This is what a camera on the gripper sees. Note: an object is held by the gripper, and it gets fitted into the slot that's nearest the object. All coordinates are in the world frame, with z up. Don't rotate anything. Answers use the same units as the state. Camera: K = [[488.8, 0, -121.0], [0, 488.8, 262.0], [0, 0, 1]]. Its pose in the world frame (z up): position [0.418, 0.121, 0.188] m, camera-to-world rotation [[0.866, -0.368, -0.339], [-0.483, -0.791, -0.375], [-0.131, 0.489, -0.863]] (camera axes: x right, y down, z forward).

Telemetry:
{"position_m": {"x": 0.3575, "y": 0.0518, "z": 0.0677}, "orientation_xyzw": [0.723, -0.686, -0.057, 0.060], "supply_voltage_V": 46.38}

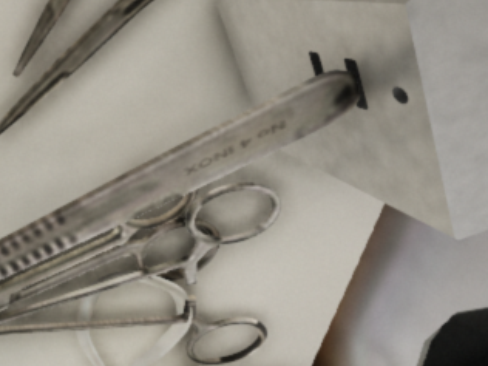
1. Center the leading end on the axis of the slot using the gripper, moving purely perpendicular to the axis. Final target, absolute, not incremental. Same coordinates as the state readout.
{"x": 0.3576, "y": 0.0507, "z": 0.0657}
